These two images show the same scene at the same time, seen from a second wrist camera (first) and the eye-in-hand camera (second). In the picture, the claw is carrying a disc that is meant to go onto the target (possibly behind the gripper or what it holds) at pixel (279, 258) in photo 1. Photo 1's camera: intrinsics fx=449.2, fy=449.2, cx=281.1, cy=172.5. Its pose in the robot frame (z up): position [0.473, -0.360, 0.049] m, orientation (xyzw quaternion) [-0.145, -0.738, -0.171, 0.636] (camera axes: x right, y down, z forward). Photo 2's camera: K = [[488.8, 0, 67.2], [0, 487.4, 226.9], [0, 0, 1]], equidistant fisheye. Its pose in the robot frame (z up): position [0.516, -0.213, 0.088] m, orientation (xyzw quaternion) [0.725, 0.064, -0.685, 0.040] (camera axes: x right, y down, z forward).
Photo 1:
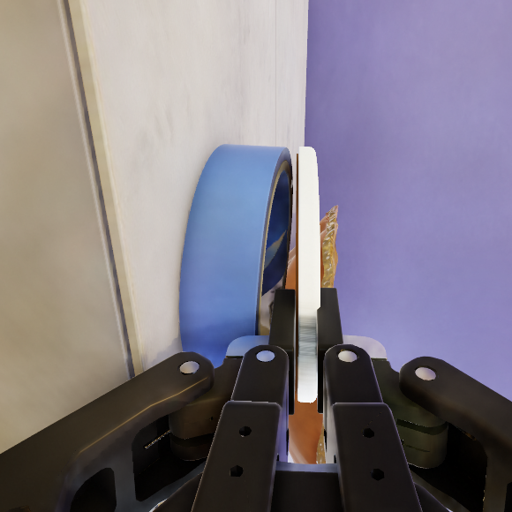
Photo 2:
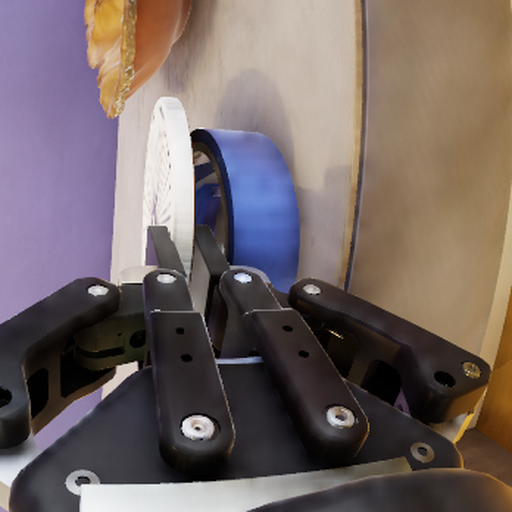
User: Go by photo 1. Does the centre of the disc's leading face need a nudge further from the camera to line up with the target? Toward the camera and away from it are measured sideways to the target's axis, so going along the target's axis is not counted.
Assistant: No

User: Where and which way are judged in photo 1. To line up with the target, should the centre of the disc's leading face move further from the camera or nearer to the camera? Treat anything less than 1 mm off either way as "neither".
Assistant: Nearer

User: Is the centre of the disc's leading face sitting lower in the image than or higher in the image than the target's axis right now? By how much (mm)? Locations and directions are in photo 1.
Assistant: Lower, 3 mm

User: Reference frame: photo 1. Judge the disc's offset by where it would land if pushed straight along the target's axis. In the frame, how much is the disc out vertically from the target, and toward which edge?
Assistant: 3 mm, toward the bottom edge

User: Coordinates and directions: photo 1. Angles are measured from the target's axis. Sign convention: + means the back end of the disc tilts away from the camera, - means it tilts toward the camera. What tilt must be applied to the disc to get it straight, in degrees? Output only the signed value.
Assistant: -5

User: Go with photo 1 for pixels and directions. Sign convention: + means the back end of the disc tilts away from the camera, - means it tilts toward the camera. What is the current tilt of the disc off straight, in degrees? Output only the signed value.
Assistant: +5

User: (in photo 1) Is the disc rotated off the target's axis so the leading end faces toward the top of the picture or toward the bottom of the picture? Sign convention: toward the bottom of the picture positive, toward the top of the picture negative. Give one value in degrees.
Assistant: 5

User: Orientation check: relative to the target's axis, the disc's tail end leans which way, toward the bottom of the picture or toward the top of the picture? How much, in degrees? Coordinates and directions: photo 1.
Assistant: Up, 5°

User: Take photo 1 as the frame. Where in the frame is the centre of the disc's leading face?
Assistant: (296, 267)

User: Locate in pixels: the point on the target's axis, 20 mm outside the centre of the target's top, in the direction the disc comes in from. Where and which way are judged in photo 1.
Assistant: (327, 263)

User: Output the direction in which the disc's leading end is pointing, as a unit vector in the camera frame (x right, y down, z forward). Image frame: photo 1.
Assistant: [-1.00, 0.00, 0.03]

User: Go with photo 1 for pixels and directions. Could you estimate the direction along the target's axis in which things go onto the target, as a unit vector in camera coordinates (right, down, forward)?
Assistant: [-0.99, -0.07, 0.13]

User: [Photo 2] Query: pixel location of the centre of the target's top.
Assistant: (189, 241)

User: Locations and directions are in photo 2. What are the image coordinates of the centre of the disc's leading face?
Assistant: (172, 222)

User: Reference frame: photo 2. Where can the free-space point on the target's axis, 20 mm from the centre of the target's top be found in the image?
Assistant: (142, 240)

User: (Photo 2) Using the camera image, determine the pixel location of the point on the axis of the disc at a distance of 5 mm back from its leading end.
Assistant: (160, 221)

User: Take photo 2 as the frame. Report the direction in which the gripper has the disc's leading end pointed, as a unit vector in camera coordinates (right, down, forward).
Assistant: [1.00, 0.03, -0.06]

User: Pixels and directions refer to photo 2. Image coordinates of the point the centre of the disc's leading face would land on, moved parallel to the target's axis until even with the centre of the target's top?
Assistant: (187, 222)

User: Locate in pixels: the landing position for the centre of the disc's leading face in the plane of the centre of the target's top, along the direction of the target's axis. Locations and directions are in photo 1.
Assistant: (280, 265)

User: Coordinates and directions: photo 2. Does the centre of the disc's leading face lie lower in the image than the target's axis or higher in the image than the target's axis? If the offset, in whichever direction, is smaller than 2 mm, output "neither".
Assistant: Higher

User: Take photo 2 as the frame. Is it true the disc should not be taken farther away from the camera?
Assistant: Yes

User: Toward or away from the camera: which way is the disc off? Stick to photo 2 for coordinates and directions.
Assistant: Away from the camera
